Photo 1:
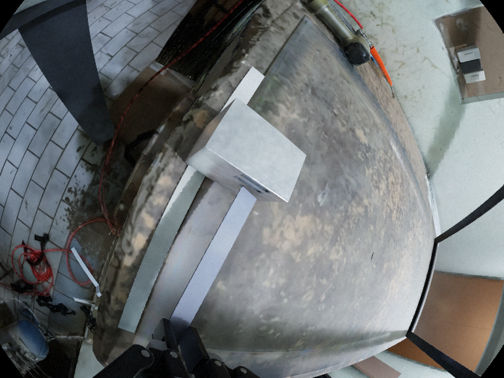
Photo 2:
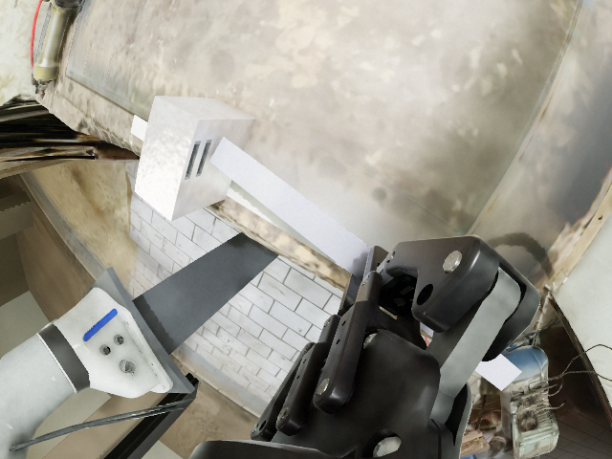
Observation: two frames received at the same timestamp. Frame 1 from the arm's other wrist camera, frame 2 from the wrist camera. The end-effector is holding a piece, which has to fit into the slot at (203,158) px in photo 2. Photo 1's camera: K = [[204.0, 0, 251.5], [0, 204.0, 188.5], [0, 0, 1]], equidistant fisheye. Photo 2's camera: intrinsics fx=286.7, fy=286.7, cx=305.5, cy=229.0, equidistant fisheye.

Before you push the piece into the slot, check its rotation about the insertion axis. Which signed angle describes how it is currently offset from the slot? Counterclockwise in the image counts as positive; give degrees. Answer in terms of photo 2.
-12°
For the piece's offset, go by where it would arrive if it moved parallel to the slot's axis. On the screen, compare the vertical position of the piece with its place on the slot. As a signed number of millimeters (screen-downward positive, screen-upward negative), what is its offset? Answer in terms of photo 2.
-9.9 mm
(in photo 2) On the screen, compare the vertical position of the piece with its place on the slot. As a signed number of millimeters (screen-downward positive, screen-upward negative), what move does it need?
+9.9 mm
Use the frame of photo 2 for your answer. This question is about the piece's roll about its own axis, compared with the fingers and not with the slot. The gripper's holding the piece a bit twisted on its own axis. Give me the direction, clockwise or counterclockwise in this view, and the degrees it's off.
Clockwise, 11°
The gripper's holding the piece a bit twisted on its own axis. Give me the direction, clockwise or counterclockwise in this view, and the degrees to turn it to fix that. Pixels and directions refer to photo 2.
Counterclockwise, 11°
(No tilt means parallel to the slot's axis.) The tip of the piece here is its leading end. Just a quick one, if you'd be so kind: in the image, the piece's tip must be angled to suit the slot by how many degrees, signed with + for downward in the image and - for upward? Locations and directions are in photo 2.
+6°
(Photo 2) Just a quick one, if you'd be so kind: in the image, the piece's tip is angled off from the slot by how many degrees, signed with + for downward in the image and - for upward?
-6°
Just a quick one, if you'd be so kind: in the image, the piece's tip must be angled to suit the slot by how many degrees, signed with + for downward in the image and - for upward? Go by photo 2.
+6°
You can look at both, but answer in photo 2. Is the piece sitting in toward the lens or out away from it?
out
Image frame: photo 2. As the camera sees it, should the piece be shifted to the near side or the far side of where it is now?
the near side
